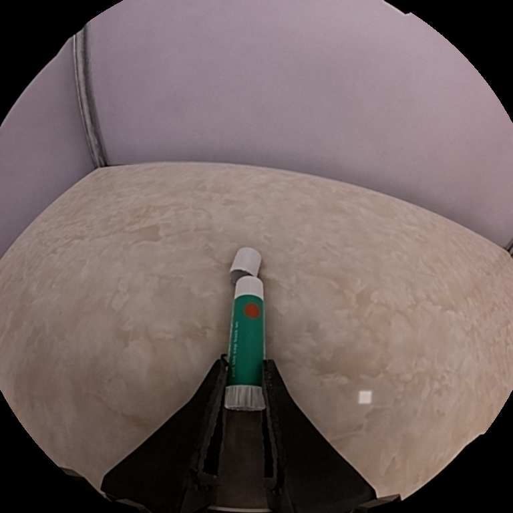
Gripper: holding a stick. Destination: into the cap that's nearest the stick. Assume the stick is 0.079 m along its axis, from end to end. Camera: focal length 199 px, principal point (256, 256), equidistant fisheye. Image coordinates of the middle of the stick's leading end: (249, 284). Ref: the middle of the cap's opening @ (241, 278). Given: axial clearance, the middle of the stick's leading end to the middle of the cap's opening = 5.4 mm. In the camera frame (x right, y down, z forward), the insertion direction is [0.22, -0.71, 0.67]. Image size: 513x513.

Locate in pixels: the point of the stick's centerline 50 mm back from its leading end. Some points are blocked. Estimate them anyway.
(246, 354)
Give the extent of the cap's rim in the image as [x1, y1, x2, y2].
[229, 269, 254, 285]
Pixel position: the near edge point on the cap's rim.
(244, 270)
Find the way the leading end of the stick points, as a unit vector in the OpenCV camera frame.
[0.01, -0.64, 0.77]
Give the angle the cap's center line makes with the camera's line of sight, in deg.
55 degrees
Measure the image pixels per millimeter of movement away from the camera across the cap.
0.8
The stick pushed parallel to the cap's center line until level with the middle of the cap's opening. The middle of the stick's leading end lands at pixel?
(251, 278)
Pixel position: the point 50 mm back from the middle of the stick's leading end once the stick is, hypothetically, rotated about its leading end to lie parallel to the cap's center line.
(228, 355)
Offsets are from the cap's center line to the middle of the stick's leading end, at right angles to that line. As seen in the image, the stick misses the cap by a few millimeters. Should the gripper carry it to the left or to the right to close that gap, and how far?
To the left, 6.5 mm
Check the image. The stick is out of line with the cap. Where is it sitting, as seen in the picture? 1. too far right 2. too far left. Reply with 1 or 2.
1
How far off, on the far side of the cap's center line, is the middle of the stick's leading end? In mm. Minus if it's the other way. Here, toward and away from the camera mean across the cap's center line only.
-2.9
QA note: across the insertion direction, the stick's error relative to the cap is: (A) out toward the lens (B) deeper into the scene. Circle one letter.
A
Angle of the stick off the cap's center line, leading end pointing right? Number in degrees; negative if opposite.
-10
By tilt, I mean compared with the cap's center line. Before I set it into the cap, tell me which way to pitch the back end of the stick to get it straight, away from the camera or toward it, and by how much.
Away from the camera by 9°
